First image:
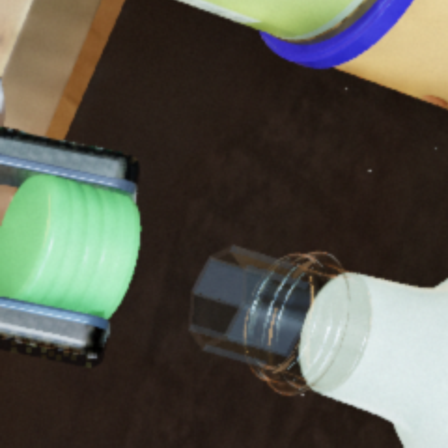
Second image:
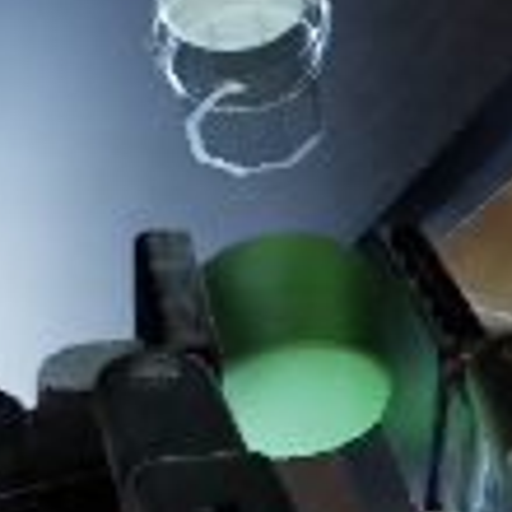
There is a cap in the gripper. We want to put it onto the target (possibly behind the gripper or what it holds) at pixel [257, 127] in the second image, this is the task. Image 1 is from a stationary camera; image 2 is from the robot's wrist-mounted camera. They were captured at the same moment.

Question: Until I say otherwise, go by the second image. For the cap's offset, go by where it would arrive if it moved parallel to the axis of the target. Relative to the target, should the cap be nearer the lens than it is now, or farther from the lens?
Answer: Nearer

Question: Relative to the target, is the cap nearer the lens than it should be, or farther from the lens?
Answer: Farther

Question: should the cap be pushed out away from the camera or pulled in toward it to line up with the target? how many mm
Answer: pulled in toward the camera, 3 mm

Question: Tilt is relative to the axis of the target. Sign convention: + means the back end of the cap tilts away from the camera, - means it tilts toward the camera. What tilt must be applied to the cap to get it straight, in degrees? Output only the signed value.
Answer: +5.7
